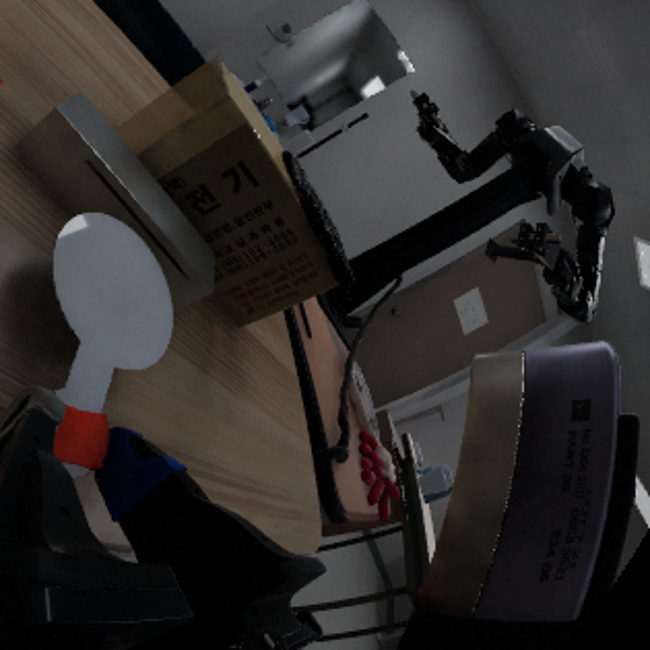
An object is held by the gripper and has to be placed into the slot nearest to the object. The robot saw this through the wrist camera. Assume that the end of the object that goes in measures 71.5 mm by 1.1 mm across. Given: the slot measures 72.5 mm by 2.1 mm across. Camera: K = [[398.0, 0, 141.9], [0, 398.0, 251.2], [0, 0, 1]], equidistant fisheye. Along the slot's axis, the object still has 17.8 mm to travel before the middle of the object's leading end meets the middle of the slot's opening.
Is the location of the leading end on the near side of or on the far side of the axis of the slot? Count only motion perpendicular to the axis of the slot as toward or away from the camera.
Near side

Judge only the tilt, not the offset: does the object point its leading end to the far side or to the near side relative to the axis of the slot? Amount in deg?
Near side, 9 degrees

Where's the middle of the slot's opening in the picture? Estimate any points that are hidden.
[140, 223]

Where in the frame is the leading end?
[137, 235]

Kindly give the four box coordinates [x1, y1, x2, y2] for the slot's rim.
[95, 172, 181, 269]

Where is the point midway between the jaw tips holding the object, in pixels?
[69, 404]

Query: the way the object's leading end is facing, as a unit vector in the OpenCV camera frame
[0.20, -0.66, 0.73]

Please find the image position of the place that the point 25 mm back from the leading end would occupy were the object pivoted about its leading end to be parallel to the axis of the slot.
[127, 264]

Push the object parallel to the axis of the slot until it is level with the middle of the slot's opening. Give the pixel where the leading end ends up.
[143, 218]

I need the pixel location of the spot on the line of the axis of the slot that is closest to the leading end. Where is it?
[134, 240]
